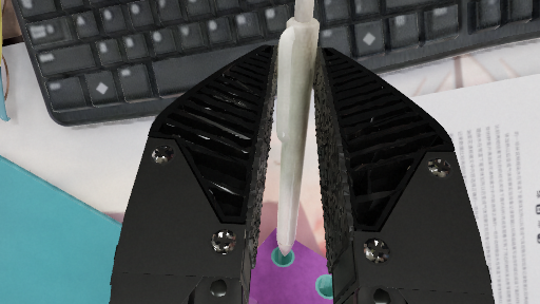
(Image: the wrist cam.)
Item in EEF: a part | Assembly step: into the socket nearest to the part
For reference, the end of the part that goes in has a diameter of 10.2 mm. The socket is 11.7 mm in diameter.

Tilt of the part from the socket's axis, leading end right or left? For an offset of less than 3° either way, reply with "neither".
neither
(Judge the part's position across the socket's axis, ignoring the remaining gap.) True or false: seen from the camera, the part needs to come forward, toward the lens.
False
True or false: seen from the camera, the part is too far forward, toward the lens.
True
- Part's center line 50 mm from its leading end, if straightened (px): [287, 199]
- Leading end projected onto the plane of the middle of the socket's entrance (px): [284, 262]
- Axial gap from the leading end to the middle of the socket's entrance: 8.4 mm
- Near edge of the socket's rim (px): [282, 265]
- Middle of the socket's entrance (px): [282, 256]
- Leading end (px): [284, 255]
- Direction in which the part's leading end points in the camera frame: [-0.01, 0.75, 0.66]
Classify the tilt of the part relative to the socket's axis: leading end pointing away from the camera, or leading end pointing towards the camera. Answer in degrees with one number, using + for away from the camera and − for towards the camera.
-1
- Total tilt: 1°
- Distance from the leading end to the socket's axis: 4.2 mm
